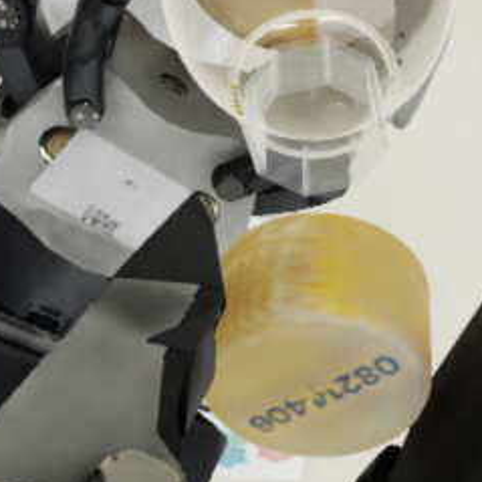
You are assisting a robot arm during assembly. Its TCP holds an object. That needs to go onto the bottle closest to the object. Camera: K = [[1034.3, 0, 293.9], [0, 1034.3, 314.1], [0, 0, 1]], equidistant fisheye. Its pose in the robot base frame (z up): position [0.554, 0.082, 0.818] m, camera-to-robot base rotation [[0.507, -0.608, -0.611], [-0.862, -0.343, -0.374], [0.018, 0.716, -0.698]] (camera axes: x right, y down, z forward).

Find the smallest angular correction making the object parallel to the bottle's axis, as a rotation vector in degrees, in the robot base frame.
[3, 3, 0]

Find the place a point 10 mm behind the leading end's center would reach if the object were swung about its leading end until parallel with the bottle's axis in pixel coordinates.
[322, 349]

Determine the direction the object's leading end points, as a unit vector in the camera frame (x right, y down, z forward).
[0.05, -0.72, 0.69]

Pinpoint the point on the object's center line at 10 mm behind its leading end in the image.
[316, 350]

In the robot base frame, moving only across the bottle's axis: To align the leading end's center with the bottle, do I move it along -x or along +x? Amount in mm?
1.8 mm -x

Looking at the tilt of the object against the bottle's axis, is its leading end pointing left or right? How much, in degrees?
4° right

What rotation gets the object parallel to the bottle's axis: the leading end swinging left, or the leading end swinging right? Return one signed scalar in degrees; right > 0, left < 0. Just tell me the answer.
-4

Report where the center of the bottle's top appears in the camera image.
[316, 140]

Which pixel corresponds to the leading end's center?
[319, 293]

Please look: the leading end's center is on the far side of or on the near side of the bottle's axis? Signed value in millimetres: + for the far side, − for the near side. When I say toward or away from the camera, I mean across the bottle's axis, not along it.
-2.7

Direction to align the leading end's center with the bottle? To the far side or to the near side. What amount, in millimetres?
2.7 mm to the far side

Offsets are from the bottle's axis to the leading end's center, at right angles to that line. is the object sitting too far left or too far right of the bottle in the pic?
too far left

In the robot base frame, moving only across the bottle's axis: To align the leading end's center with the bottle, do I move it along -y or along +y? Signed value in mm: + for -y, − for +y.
2.2

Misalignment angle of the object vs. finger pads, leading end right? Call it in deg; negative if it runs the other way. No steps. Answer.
1
